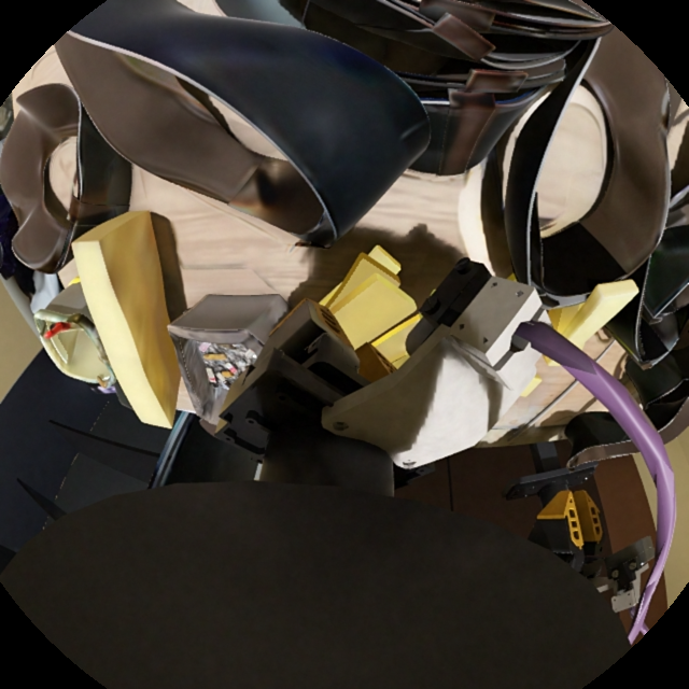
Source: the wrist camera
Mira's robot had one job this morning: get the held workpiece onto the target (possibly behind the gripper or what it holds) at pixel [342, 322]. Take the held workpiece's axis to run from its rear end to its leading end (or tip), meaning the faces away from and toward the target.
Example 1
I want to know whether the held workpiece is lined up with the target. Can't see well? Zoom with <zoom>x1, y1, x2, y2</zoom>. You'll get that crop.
<zoom>220, 230, 450, 460</zoom>
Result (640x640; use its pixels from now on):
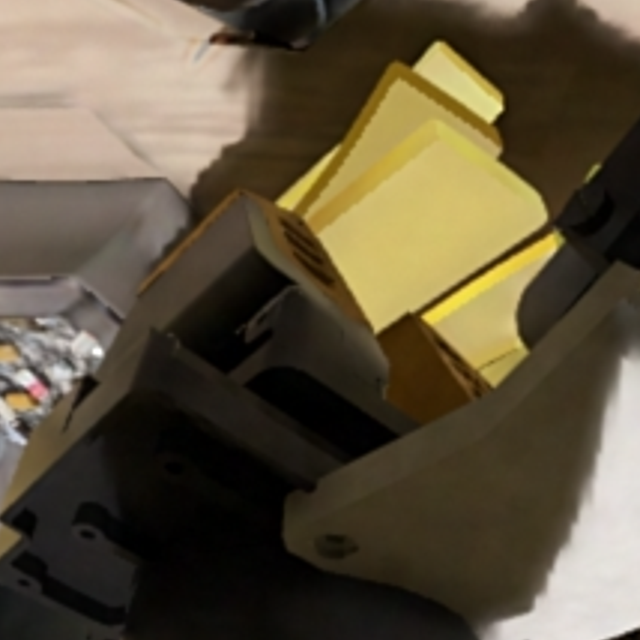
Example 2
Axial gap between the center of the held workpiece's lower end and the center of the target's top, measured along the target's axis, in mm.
8 mm
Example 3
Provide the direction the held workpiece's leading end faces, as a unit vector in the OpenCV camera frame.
[0.11, -0.67, 0.74]
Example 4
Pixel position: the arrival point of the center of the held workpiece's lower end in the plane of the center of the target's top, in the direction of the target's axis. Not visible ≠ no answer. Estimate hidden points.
(343, 247)
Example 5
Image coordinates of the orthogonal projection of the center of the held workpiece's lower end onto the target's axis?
(337, 276)
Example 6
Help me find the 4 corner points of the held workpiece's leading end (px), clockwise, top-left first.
(175, 329), (444, 103), (538, 196), (262, 390)
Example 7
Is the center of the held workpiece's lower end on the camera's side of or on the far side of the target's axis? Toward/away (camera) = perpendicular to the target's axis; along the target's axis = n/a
camera's side
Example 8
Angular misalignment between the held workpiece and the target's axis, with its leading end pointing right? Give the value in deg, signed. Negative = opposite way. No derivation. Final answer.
0.0
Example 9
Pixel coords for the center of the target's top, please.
(341, 256)
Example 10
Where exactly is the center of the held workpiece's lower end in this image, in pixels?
(340, 268)
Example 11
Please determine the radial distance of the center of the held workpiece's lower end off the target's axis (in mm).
3
